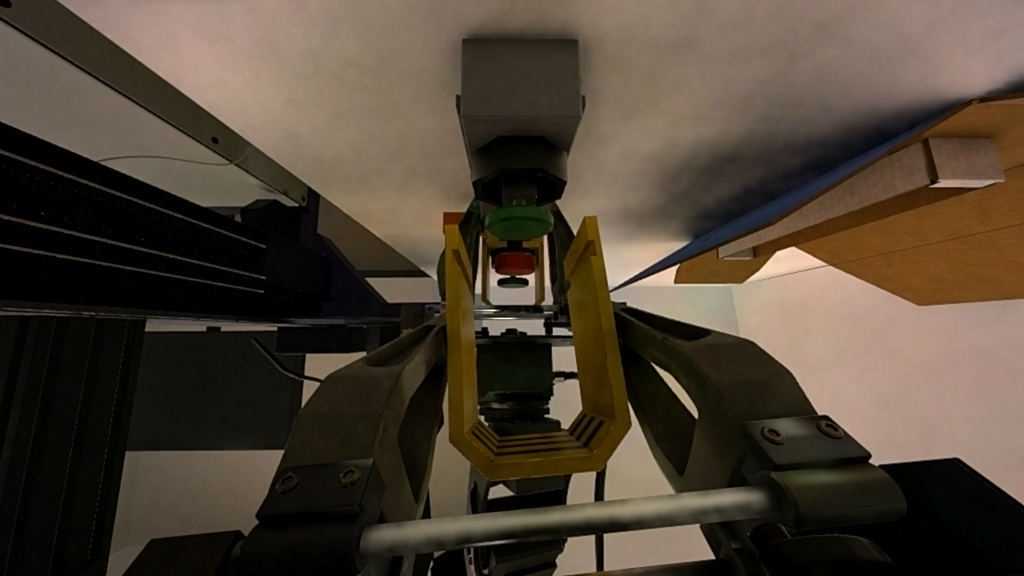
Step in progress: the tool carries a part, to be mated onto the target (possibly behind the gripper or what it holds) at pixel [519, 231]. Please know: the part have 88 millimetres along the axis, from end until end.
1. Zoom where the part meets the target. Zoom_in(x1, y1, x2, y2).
zoom_in(320, 160, 720, 560)
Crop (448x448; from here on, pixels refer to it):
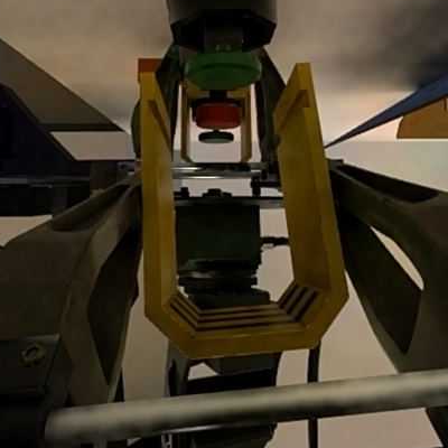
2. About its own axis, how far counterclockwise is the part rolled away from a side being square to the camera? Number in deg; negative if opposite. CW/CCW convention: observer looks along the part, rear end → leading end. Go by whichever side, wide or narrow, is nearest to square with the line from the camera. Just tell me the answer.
-4
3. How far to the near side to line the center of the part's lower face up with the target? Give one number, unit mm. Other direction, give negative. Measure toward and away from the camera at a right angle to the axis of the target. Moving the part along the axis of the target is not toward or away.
-4
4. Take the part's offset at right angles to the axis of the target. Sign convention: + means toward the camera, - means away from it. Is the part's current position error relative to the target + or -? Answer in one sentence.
The error is +.
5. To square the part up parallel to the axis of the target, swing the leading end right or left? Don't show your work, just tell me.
Right
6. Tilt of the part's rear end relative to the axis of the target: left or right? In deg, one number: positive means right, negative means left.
4
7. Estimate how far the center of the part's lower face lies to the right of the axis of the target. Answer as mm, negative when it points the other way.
0
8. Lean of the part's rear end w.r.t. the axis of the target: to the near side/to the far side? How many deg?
Near side, 8°
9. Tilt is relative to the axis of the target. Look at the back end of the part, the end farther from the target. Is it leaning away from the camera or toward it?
Toward it
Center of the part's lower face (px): (223, 96)
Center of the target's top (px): (223, 79)
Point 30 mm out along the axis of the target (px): (224, 150)
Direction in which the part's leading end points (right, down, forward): [-0.08, -0.96, 0.28]
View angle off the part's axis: 66°
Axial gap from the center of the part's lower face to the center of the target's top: 8 mm
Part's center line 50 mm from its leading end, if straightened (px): (224, 221)
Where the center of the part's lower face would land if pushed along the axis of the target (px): (222, 76)
